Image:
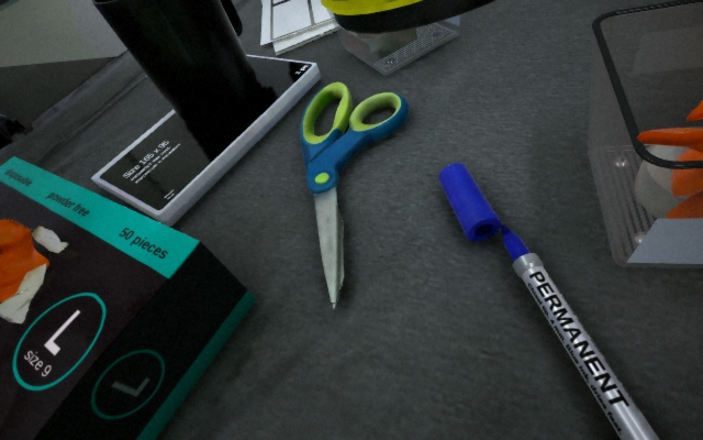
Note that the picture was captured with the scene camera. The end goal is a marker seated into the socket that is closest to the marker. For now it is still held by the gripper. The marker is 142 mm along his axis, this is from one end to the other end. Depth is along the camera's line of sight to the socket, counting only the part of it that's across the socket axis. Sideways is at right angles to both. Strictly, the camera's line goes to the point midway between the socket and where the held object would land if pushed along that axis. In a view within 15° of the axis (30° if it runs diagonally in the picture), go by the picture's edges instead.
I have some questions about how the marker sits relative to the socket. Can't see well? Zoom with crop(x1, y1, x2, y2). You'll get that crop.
crop(440, 180, 550, 290)
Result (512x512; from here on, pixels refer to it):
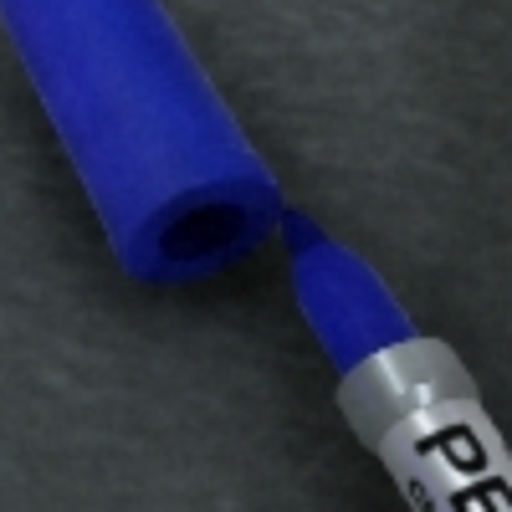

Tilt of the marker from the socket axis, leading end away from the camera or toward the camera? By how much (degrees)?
Away, 1°

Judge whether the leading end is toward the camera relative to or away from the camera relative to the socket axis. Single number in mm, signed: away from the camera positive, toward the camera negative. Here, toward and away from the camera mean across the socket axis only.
0

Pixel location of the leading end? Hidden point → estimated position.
(286, 211)

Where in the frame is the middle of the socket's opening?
(202, 232)

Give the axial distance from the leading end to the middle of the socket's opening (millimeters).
3 mm

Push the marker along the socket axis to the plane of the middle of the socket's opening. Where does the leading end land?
(276, 194)

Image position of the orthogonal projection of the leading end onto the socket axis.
(212, 249)

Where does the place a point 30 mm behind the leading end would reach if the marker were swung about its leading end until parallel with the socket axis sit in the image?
(422, 438)
